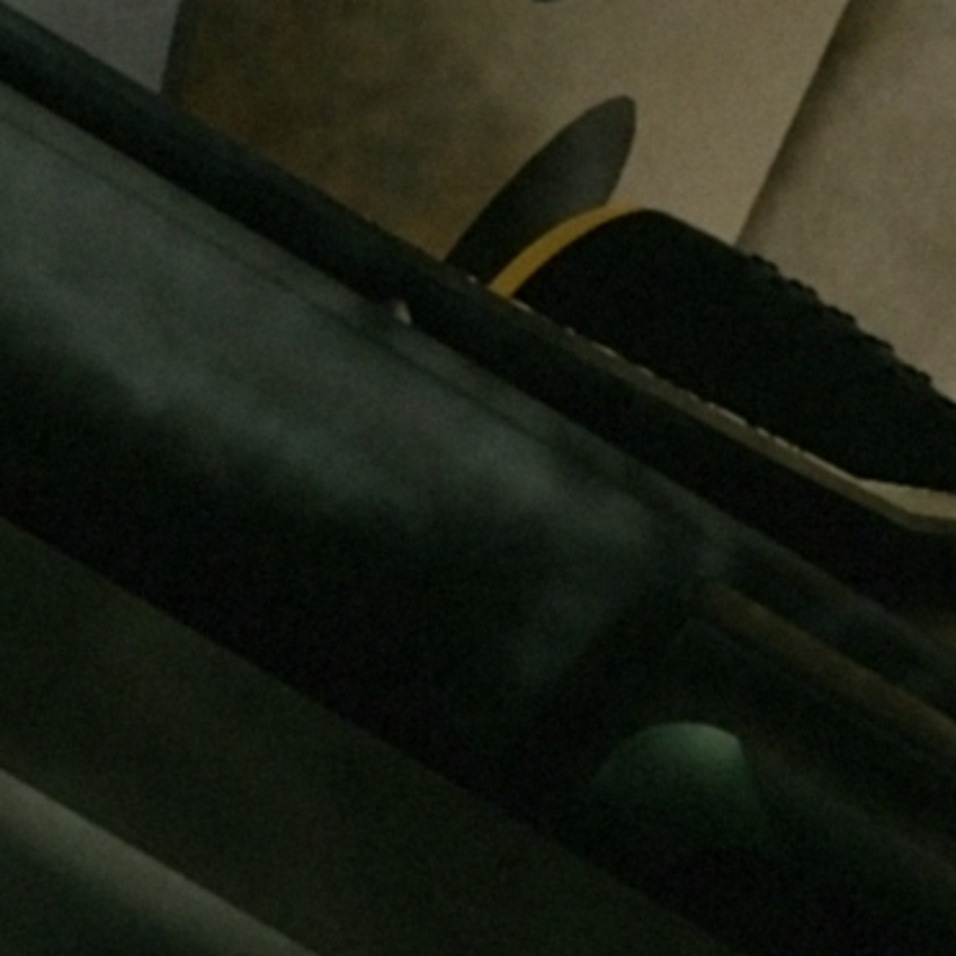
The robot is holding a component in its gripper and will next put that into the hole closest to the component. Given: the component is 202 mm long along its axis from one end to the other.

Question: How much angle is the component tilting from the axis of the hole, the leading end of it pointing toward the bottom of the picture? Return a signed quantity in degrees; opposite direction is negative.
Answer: -6
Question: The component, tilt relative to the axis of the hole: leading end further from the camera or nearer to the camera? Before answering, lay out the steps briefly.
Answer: If it were straight, the component would be seen about 77° from end-on
It's seen about 65° from end-on
Its back end leans 77 - 65 = 12° nearer to the camera, so its leading end points further from the camera
=> Further
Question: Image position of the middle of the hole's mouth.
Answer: (499, 281)
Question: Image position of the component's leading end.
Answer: (526, 297)
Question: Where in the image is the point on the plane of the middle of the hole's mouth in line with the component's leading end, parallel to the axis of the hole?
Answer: (502, 278)
